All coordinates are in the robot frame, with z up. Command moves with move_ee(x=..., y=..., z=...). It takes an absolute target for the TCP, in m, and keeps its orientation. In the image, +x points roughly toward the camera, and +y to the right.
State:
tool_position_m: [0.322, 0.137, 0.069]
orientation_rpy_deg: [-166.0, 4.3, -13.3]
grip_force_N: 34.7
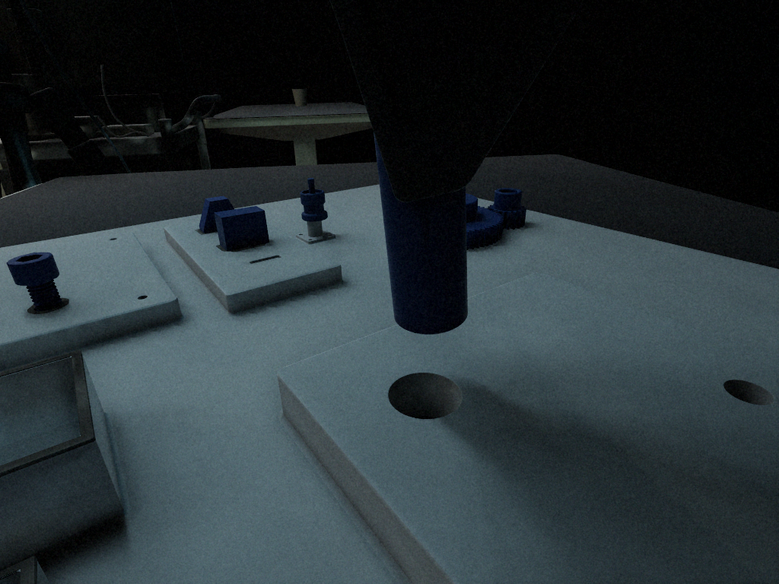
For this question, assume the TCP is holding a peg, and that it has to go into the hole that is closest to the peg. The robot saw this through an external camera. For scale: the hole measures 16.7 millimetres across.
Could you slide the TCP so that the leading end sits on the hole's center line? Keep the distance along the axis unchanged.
move_ee(x=0.325, y=0.135, z=0.069)

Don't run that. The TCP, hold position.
move_ee(x=0.322, y=0.137, z=0.069)
